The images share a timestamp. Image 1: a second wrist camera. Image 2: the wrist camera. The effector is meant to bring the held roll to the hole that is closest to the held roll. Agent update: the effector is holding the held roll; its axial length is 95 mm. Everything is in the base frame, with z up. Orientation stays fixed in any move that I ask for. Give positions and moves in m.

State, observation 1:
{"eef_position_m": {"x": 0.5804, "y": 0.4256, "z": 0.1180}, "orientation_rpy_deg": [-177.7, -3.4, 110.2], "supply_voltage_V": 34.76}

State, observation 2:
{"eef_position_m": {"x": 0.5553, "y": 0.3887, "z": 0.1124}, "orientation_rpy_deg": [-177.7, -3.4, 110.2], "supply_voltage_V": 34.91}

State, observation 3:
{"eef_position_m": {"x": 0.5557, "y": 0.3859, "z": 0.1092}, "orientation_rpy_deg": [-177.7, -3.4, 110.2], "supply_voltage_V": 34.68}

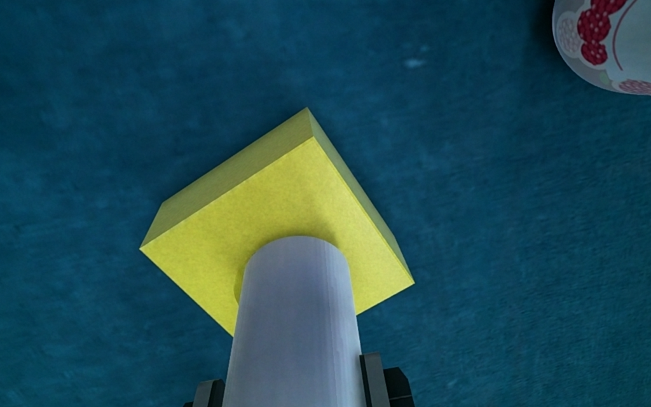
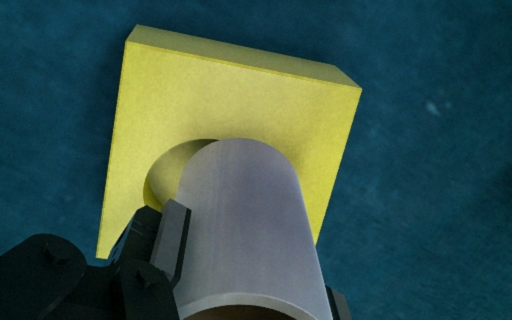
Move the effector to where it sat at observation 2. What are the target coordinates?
{"x": 0.5553, "y": 0.3887, "z": 0.1124}
